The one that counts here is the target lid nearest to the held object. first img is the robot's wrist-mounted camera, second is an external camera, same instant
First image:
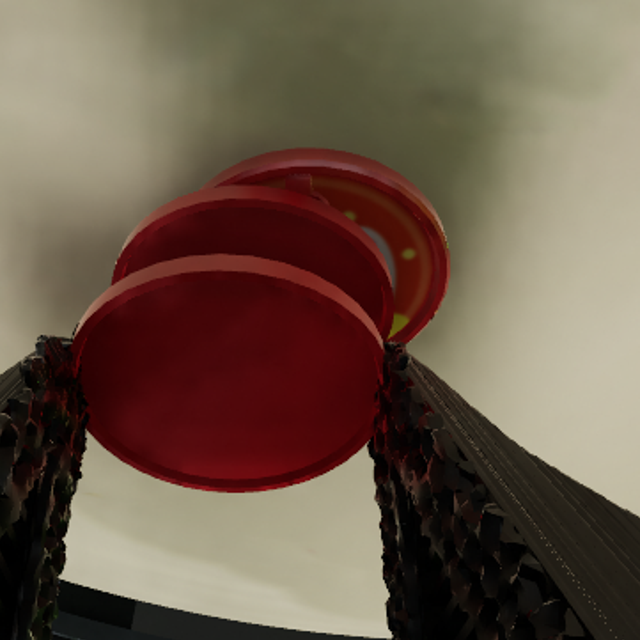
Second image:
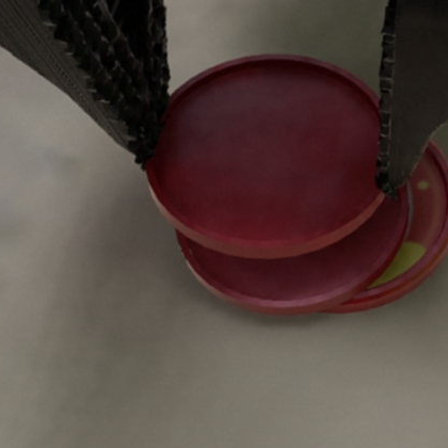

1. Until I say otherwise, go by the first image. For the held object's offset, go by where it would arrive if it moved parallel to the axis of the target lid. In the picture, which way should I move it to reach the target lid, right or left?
right

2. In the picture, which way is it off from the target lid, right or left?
left

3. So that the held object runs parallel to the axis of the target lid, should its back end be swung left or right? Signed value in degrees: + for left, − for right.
3.4

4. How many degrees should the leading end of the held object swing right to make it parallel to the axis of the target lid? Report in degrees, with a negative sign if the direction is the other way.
3.4

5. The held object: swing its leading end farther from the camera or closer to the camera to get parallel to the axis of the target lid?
Closer

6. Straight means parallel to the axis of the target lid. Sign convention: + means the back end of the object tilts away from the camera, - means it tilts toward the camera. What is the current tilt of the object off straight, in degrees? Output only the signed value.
-5.4

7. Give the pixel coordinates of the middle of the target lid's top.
[250, 316]

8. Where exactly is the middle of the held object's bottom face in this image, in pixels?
[228, 381]

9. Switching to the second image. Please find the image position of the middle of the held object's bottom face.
[269, 159]

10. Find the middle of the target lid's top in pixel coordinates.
[289, 203]

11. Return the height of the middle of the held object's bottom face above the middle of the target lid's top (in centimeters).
1.53 cm

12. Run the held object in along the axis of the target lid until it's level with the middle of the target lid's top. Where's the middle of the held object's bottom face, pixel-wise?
[279, 201]

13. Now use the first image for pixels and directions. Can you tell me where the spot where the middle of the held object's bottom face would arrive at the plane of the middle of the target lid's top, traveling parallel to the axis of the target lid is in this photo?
[237, 314]

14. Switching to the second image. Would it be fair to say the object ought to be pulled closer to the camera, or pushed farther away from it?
pulled

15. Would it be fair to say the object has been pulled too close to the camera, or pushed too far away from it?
pushed
